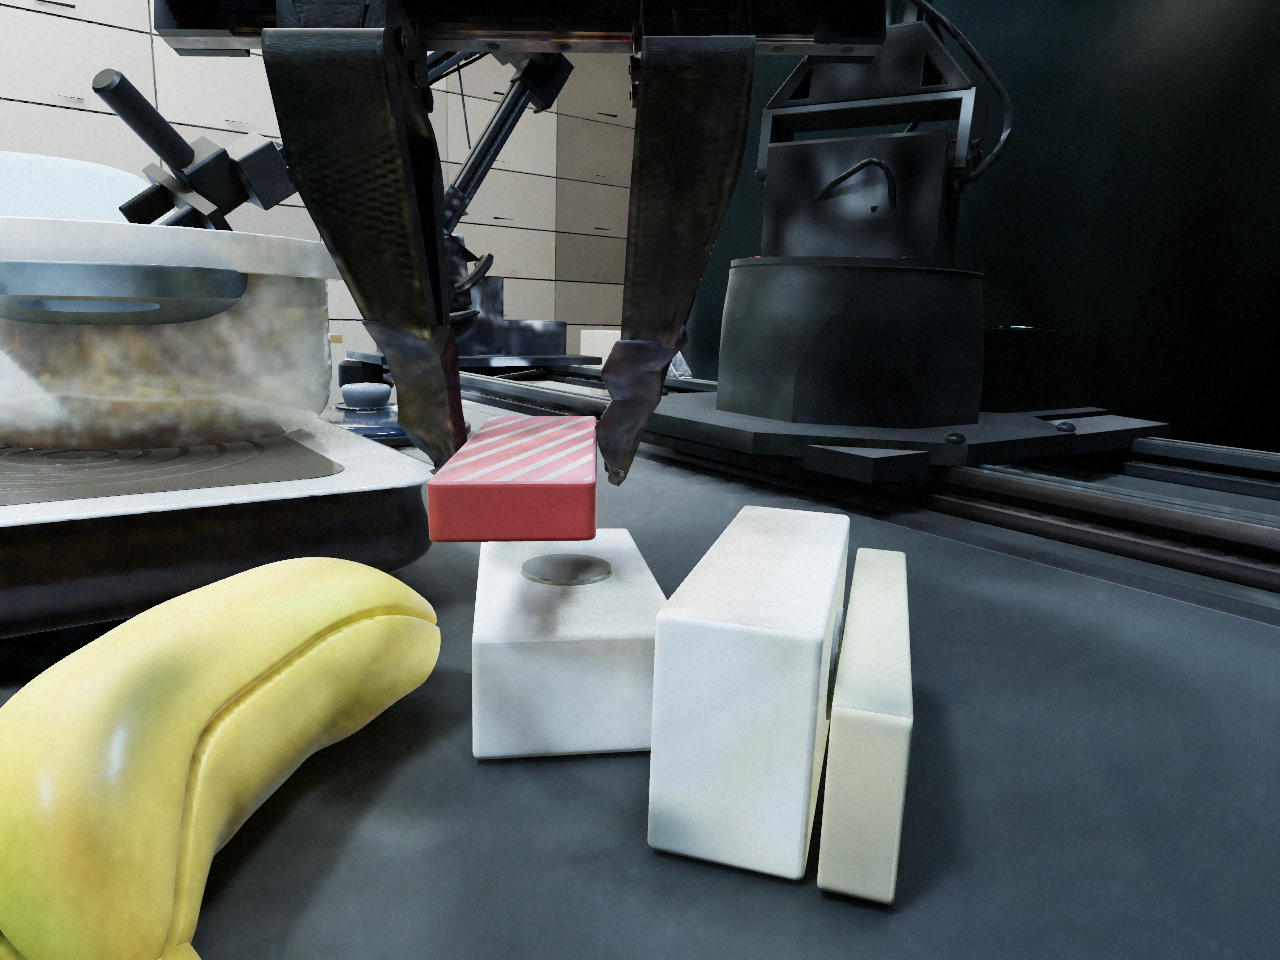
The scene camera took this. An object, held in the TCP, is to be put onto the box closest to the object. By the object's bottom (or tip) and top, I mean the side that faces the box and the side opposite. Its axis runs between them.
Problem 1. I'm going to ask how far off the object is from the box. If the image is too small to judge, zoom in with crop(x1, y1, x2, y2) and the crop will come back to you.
crop(380, 370, 670, 660)
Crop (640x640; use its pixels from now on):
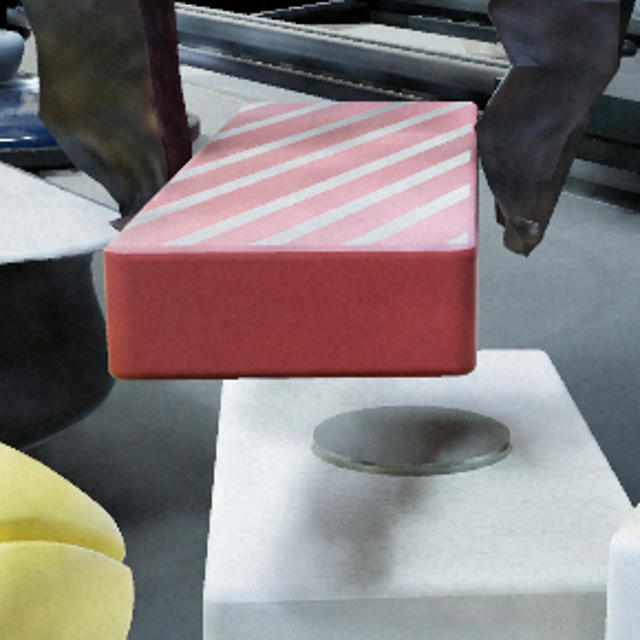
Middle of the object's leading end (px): [335, 262]
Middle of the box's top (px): [413, 433]
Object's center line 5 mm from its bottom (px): [333, 205]
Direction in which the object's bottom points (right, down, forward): [0.00, 0.98, 0.20]
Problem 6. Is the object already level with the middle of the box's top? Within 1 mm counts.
No
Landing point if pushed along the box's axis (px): [333, 455]
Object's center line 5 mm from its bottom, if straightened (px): [335, 205]
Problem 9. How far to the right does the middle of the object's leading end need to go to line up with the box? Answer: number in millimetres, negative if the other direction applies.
7.2
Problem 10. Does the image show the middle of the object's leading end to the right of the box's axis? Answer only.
No
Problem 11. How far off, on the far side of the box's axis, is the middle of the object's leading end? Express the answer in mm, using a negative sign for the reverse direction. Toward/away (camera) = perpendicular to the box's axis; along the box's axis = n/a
-6.6
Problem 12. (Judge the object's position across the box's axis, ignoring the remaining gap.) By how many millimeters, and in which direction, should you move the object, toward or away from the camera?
6.6 mm away from the camera
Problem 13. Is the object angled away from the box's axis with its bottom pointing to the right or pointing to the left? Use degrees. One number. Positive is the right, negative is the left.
2
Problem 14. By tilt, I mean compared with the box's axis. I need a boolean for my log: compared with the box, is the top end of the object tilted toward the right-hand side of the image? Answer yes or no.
no
